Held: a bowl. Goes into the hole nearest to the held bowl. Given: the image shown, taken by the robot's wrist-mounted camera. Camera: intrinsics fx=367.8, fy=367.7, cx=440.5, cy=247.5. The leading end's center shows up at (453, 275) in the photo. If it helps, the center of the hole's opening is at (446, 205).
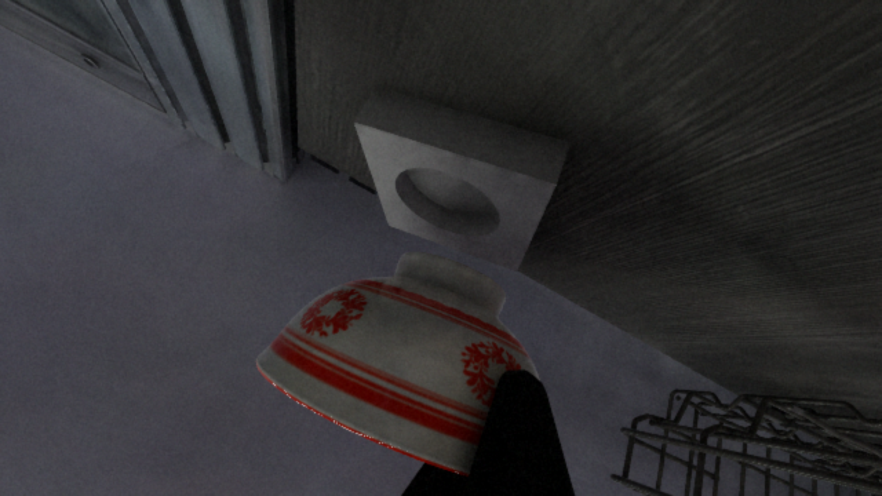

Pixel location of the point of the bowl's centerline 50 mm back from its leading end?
(409, 387)
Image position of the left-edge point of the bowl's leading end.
(402, 254)
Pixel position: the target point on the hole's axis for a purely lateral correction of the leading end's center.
(420, 261)
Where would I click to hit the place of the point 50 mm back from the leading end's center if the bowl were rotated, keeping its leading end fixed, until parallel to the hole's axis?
(406, 387)
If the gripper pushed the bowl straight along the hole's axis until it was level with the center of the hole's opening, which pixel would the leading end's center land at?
(477, 217)
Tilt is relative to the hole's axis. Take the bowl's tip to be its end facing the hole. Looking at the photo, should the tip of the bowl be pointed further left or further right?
It should be pointed further right.
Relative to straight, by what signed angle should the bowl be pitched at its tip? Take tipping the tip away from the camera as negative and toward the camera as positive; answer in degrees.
-5°
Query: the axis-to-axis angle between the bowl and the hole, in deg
5°
